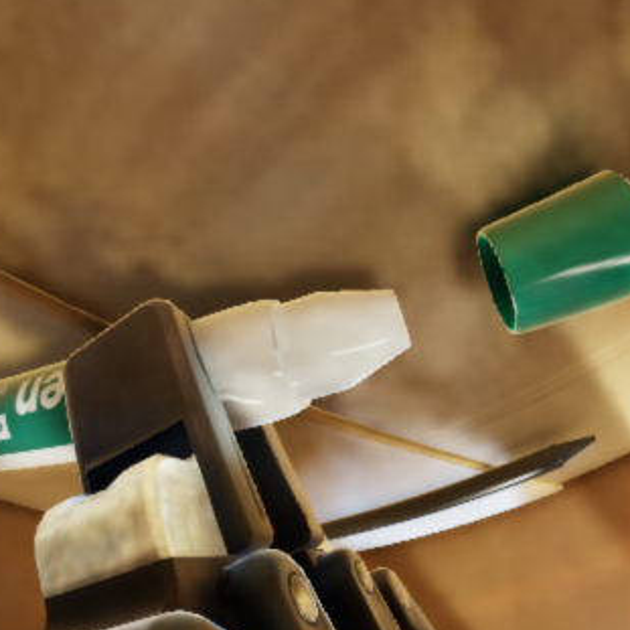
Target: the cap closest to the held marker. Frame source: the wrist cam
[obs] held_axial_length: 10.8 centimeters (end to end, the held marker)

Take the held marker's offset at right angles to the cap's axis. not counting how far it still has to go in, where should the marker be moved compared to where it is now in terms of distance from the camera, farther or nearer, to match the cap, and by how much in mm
farther, 3.0 mm
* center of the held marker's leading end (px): x=402, y=317
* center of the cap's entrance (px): x=496, y=282
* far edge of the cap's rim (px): x=488, y=285
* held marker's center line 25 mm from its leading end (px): x=239, y=368
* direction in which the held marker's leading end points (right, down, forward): [0.91, -0.33, -0.24]
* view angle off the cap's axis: 79°
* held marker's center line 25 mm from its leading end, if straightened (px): x=239, y=368
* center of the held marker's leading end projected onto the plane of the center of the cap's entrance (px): x=500, y=282
